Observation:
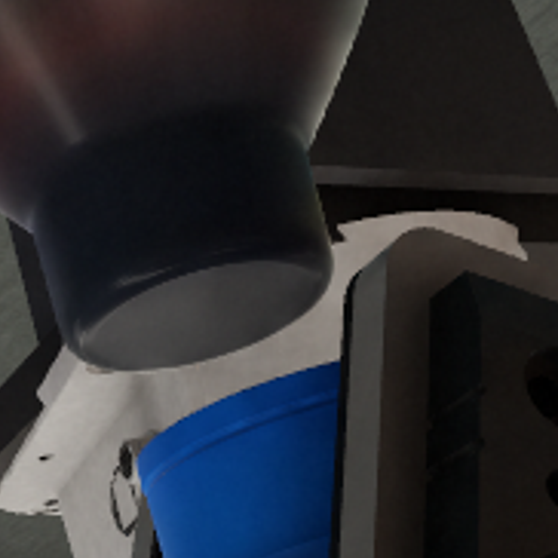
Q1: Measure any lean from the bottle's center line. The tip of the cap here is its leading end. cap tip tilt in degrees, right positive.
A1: 2
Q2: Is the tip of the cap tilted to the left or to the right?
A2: The tip is tilted to the right.
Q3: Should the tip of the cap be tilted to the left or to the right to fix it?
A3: The tip should be tilted to the left.
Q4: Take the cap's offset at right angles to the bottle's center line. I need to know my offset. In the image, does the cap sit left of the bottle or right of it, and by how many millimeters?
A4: Right of it, 7.9 mm
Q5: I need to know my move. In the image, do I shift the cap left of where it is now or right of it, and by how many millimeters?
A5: Left of it, 7.9 mm
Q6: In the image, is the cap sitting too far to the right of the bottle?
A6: Yes
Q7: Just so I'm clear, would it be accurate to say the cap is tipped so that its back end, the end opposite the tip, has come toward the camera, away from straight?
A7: No
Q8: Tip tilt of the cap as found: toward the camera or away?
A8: As found, the tip is tilted 4° toward the camera.
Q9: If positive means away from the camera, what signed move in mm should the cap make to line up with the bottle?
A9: +7.0 mm
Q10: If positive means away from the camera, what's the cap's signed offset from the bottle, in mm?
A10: -7.0 mm
